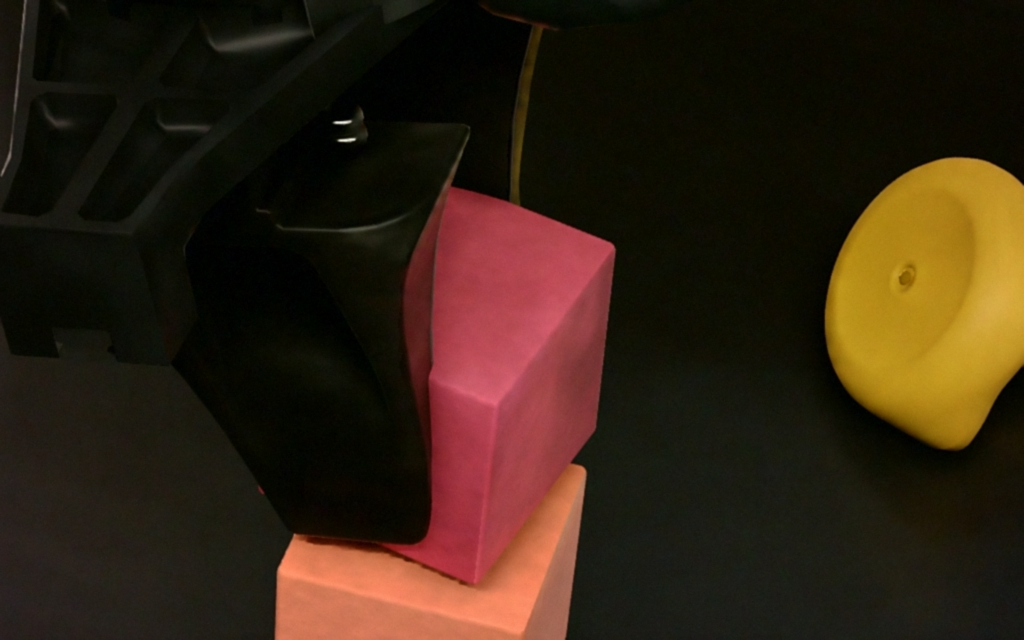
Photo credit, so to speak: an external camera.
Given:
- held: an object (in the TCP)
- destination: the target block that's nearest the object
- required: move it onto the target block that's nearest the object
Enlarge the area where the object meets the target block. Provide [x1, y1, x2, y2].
[180, 140, 680, 640]
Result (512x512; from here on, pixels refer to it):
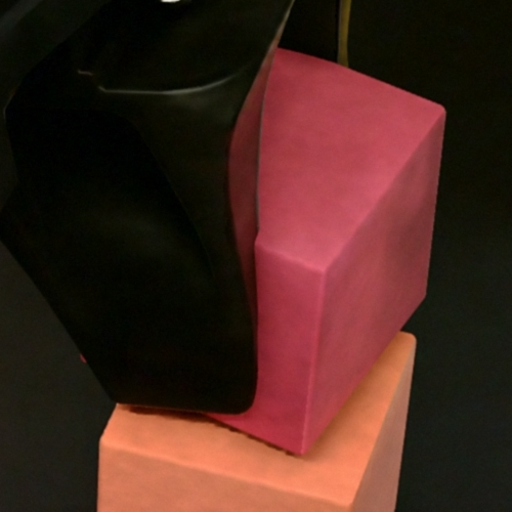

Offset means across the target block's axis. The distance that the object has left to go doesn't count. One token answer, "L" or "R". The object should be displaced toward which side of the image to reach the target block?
R

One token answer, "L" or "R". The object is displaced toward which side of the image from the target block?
L

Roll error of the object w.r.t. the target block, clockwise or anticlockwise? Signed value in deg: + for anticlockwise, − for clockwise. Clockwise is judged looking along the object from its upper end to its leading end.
-13

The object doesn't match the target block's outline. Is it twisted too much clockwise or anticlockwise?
clockwise

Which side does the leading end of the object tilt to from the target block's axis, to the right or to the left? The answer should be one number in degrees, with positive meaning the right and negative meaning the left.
1

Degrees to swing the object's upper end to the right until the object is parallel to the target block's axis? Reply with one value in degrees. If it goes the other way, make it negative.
1

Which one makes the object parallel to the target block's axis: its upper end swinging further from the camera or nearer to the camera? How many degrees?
0°

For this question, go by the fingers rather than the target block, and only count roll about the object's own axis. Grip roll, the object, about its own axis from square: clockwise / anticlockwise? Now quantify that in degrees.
Clockwise, 12°

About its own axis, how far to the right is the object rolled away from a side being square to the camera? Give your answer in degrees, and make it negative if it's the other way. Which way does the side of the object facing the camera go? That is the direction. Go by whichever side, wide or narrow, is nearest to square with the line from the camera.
-26

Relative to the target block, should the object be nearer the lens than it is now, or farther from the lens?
Nearer

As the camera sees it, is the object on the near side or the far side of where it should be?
the far side

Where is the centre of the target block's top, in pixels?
(261, 385)

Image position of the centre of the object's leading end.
(255, 329)

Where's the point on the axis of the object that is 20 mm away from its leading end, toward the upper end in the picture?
(262, 222)

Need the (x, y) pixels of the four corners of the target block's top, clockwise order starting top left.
(175, 271), (420, 331), (353, 507), (96, 441)

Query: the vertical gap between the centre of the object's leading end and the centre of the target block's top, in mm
2.5 mm

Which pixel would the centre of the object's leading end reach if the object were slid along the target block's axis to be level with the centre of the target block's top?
(254, 342)

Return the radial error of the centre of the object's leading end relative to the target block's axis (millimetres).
8.3 mm
